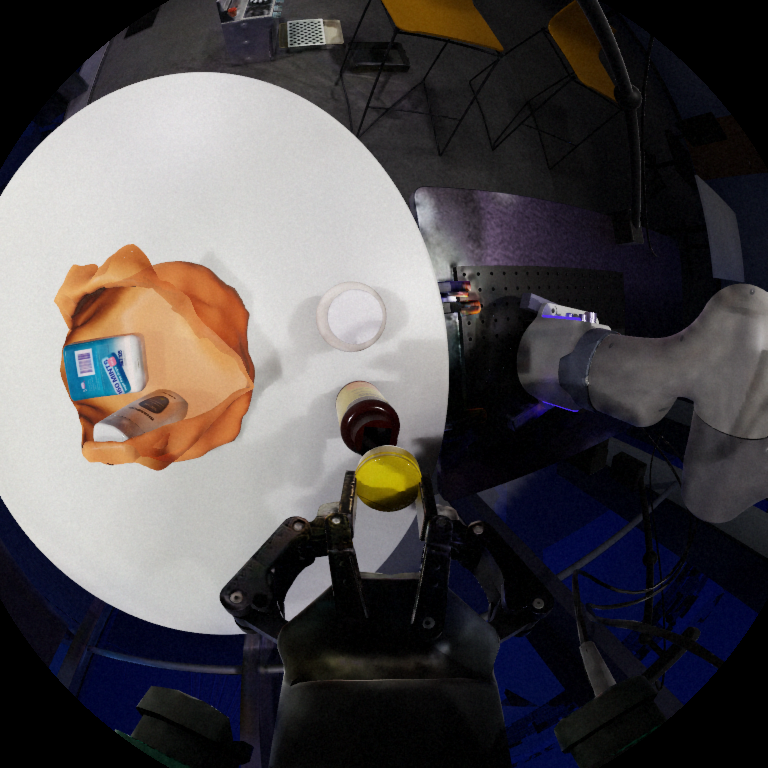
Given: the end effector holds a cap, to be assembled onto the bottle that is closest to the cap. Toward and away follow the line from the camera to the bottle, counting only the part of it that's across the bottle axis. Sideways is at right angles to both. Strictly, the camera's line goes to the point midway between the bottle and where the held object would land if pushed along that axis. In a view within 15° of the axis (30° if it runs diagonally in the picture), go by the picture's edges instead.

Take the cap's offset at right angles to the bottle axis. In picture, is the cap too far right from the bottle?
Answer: No

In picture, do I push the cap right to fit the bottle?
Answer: Yes

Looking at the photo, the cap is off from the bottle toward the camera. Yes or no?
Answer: No

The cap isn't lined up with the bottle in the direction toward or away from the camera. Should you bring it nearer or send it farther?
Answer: Nearer

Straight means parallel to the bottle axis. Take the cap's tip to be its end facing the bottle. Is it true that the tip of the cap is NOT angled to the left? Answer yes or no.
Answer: yes

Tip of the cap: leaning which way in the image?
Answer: Right
